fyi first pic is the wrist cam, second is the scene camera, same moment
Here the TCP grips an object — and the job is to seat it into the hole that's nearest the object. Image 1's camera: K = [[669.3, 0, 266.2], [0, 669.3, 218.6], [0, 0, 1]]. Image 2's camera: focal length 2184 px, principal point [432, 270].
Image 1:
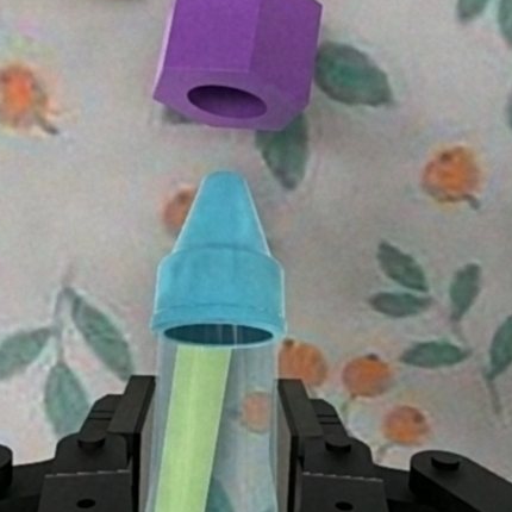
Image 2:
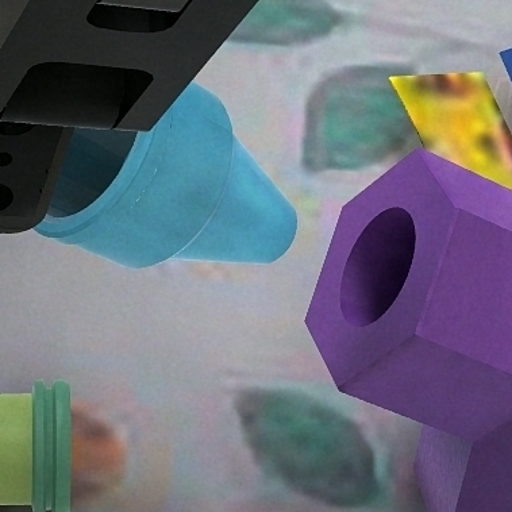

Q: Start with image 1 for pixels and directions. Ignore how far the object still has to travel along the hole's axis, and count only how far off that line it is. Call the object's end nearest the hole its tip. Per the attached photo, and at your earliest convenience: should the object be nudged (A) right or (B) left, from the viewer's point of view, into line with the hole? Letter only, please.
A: B

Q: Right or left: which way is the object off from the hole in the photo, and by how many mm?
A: Right, 3 mm

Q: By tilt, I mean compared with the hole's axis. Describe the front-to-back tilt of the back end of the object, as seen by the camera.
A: Leaning toward the camera

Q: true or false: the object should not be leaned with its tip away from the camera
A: true

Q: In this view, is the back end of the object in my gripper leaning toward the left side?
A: No

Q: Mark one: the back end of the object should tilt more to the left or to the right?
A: left
